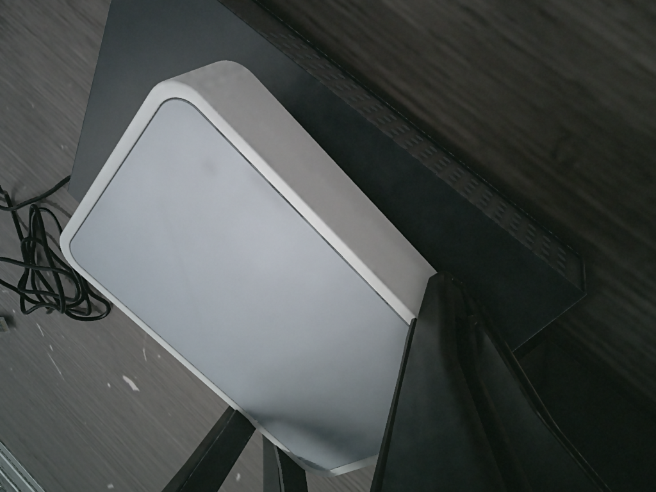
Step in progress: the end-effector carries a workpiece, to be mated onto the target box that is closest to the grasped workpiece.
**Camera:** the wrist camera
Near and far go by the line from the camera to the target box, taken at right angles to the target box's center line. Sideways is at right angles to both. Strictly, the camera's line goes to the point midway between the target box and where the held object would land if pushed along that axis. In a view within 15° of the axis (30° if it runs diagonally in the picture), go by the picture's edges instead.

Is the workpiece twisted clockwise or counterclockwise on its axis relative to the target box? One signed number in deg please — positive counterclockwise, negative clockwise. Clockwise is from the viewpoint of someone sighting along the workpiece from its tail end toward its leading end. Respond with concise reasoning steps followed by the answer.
Across its leading end, its midline runs from [158, 141] to [413, 392]
Matched to the target box, that would run from [142, 174] to [443, 375]
So it's rolled about 14° clockwise
Final answer: -14
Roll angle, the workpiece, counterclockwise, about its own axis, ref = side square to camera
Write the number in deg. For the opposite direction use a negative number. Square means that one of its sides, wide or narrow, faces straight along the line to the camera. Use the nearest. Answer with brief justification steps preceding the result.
Across its leading end, its midline runs from [158, 141] to [413, 392]
Square to the camera, that would run from [141, 177] to [446, 373]
So it's rolled about 16° clockwise
Final answer: -16
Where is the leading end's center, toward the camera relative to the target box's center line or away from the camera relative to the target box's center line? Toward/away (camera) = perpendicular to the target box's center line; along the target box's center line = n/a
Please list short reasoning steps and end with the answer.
Leading end at [295, 276], target box at [256, 229]
Gap along the axis ≈ 12.2 mm
Pushed straight on, it lands at [315, 260]
Its miss has a component of 32.3 px toward the camera
Scale that way ≈ 2.51 px/mm
Offset = 32.3 / 2.51 = 12.9 mm
Final answer: toward
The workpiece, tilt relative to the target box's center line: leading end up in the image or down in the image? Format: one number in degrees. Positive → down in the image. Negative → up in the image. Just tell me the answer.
-13
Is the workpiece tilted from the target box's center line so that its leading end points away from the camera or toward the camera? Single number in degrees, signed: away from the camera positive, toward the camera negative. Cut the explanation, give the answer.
1
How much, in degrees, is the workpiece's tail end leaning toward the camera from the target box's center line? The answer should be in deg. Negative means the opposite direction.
1
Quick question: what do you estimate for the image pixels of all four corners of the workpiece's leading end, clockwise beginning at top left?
[228, 43], [514, 351], [337, 423], [108, 212]
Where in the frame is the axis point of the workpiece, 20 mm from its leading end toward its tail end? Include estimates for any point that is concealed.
[265, 322]
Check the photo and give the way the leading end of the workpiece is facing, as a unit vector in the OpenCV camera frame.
[0.31, -0.51, 0.80]
